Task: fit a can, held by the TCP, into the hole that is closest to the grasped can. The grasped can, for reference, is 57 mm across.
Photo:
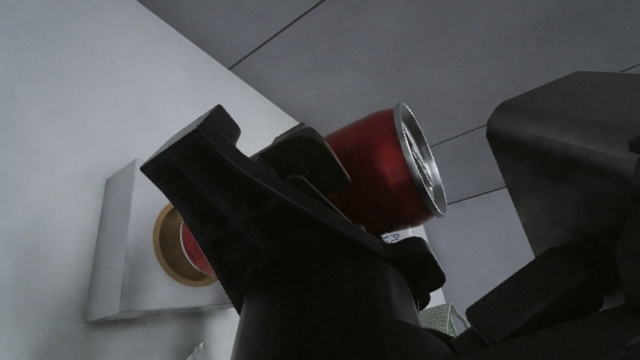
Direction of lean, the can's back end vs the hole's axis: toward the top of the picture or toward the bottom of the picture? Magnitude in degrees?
1 degree down
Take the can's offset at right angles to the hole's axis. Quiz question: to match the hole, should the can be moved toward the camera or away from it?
Away from it
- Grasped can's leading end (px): [212, 237]
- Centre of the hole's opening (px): [198, 239]
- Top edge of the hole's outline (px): [184, 202]
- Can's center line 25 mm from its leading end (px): [238, 227]
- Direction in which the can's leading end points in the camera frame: [-0.82, 0.33, 0.46]
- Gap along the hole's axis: 22.2 mm
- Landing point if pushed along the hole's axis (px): [192, 245]
